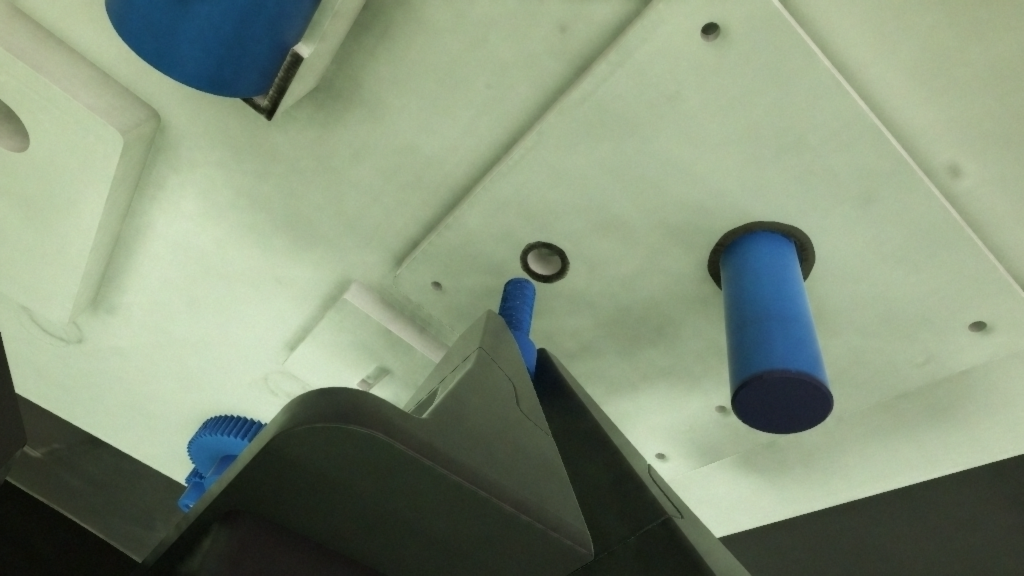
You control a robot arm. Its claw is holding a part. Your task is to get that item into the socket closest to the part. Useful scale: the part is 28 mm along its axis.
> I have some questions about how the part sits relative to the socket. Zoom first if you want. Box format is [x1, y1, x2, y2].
[460, 230, 590, 360]
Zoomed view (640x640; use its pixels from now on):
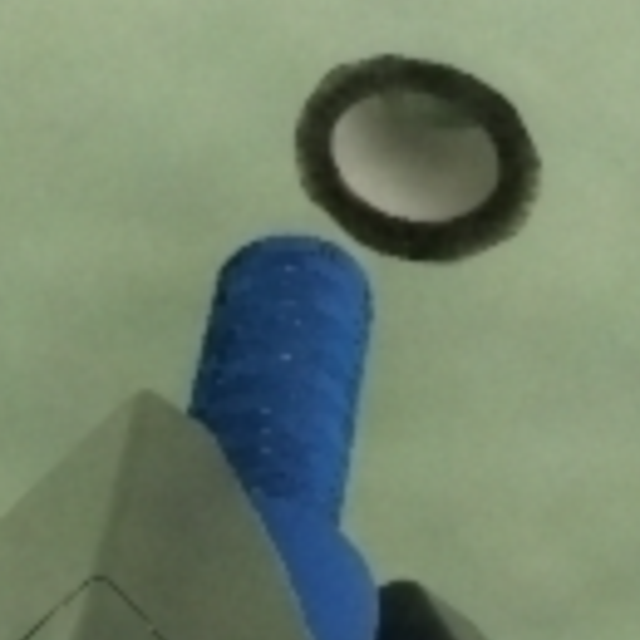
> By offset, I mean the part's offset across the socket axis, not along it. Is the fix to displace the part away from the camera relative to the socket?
No
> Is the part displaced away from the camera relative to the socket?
Yes
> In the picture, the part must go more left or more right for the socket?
More right
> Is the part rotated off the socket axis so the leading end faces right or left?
Left
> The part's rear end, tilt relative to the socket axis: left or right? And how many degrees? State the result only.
Right, 5°
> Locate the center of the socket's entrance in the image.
(413,161)
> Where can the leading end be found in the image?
(294,295)
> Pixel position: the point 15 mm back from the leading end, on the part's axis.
(254,507)
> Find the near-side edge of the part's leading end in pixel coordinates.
(313,235)
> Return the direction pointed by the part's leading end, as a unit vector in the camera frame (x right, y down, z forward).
[0.13, -0.64, 0.76]
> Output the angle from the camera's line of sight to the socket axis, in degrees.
38°
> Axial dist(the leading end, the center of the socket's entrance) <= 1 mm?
No
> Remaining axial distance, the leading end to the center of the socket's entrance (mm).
7.8 mm
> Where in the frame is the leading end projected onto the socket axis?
(384,257)
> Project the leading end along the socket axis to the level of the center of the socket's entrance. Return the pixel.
(327,200)
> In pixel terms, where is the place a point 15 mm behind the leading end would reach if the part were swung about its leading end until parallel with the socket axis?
(224,503)
